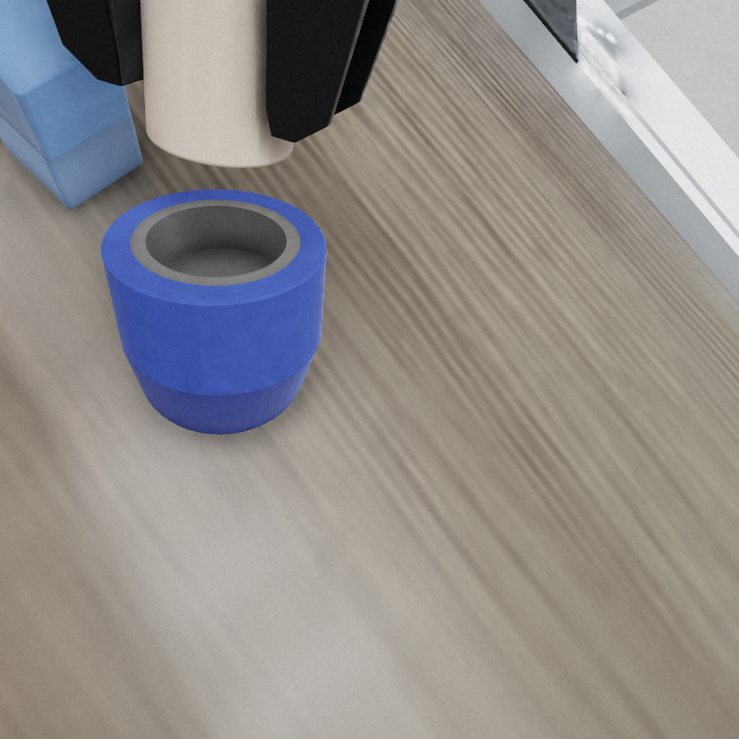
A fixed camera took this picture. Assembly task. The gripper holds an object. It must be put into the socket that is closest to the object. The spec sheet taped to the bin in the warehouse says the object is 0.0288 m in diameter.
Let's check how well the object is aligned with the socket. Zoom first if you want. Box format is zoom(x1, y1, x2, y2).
zoom(0, 0, 430, 430)
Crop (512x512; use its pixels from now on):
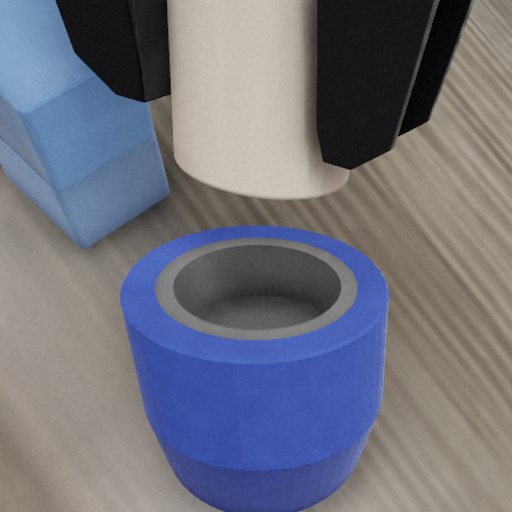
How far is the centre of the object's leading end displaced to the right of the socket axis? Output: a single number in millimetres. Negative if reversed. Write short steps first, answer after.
Leading end at (263, 167), socket at (259, 283)
Gap along the axis ≈ 22.8 mm
Pushed straight in, it lands at (271, 284)
Its miss has a component of 12.0 px right
Scale that way ≈ 5.35 px/mm
Offset = 12.0 / 5.35 = 2.2 mm
Final answer: 2.2
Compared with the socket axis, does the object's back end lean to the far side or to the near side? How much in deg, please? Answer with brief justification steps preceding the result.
If it were straight, the object would be seen about 68° from end-on
It's seen about 70° from end-on
Its back end leans 70 - 68 = 2° to the far side, so its leading end points to the near side
Final answer: Far side, 2°
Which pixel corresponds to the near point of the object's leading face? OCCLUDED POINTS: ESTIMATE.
(267, 201)
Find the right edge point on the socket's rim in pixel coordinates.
(340, 282)
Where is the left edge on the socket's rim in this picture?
(173, 285)
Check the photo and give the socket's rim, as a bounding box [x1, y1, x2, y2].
[173, 244, 340, 329]
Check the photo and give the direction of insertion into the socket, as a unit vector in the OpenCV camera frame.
[-0.10, 0.74, 0.67]
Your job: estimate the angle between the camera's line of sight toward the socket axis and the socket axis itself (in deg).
60°
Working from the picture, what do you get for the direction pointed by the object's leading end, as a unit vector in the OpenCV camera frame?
[-0.18, 0.76, 0.62]
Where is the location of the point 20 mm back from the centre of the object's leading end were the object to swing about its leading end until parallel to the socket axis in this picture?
(255, 37)
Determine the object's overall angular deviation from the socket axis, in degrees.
6°
